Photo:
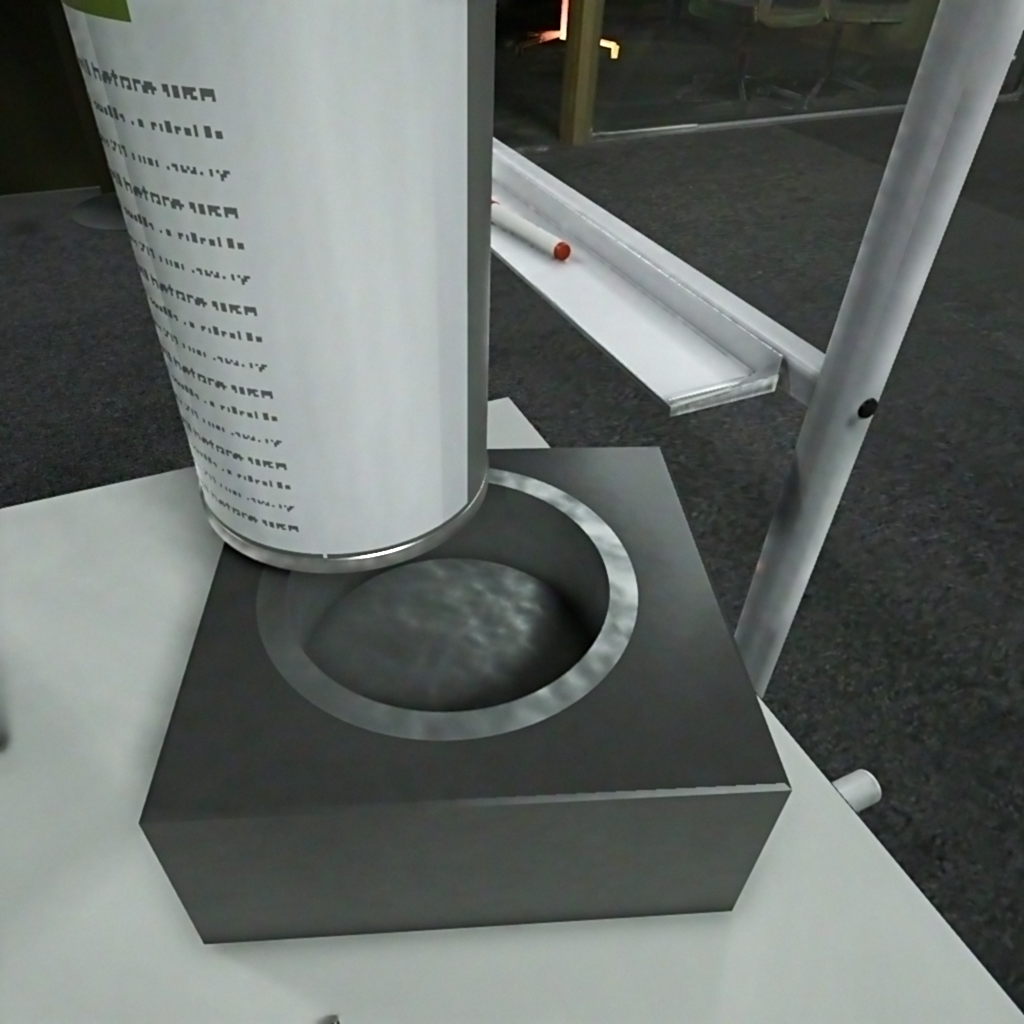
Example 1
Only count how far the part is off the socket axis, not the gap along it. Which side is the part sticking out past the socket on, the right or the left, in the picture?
left

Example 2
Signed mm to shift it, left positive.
-21 mm

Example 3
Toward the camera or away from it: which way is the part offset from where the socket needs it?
Away

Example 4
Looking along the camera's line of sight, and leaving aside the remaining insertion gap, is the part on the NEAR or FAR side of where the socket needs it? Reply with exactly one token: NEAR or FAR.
FAR

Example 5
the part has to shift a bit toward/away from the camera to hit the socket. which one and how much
toward, 28 mm
